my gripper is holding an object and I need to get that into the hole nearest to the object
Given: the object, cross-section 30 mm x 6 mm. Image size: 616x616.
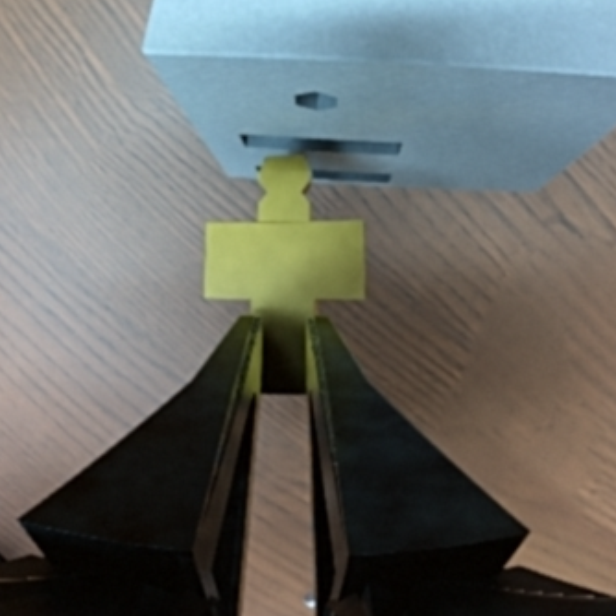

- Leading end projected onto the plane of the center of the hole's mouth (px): [287, 141]
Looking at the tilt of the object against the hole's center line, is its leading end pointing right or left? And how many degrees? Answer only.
5° left
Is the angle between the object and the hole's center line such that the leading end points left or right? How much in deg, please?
5° left
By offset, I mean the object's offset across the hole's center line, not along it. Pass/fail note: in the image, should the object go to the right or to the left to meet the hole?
To the right
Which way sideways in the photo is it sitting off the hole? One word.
left
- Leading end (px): [285, 156]
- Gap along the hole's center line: 3.1 mm
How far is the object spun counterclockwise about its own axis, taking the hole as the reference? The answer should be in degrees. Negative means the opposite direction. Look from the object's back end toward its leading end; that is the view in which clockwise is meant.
2
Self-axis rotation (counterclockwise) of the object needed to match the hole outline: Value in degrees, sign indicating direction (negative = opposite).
-2
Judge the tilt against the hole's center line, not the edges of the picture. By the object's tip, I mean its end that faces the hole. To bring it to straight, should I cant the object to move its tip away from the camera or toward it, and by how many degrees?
Tip away from the camera, 3°
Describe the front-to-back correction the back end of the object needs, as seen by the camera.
Leaning toward the camera
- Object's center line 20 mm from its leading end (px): [285, 258]
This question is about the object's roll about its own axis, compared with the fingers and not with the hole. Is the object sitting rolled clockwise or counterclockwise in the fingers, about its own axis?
Counterclockwise
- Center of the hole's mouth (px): [320, 145]
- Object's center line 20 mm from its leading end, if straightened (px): [275, 257]
